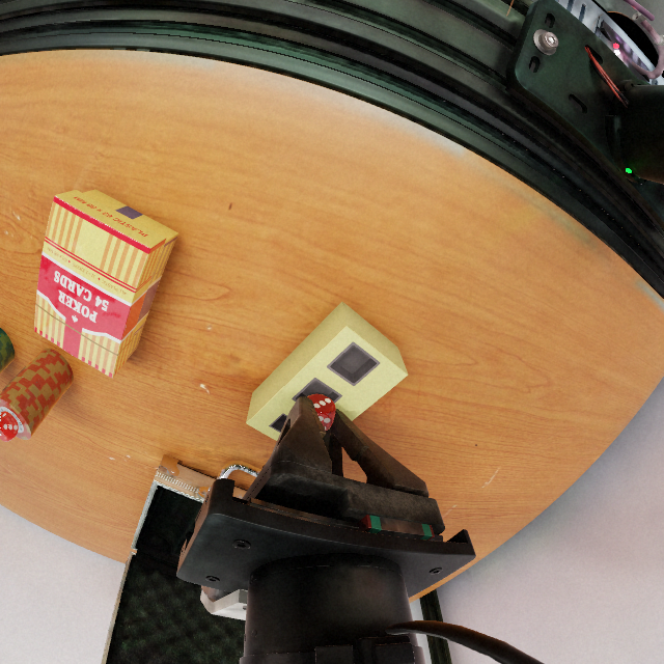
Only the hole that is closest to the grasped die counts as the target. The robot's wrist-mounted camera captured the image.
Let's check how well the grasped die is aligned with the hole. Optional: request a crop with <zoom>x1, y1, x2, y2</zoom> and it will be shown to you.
<zoom>270, 340, 380, 450</zoom>
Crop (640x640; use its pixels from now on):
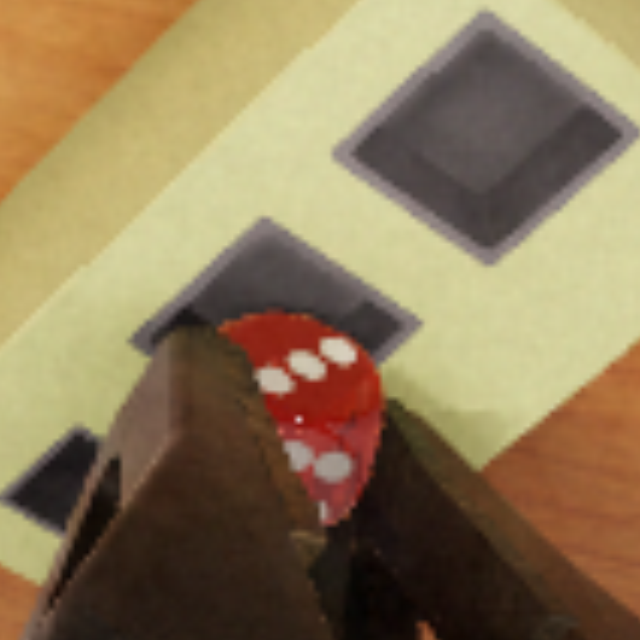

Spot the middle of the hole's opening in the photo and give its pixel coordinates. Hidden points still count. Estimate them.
(275, 333)

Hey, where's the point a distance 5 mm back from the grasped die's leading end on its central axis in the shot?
(277, 404)

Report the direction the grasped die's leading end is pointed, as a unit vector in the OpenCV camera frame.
[-0.07, -0.47, 0.88]

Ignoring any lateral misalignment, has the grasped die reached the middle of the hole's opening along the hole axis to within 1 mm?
no

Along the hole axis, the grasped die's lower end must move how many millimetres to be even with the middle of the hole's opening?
6 mm

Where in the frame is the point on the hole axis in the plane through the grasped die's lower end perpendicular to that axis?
(276, 370)

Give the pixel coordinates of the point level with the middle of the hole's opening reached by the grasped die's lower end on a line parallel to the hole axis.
(275, 335)

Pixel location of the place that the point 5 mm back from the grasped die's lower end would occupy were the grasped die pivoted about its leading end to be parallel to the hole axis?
(276, 406)

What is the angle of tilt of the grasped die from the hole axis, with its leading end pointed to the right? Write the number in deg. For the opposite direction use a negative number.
-1

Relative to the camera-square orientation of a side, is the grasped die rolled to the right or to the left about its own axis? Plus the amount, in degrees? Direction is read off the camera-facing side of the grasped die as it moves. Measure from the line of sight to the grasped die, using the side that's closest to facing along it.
right, 22 degrees

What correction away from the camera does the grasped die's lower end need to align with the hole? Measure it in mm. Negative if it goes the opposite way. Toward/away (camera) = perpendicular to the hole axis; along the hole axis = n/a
0

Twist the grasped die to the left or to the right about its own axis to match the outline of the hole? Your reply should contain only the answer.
right

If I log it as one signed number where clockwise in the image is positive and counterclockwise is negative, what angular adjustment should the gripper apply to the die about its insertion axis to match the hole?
21°

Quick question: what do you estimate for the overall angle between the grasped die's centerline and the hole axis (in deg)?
2 degrees
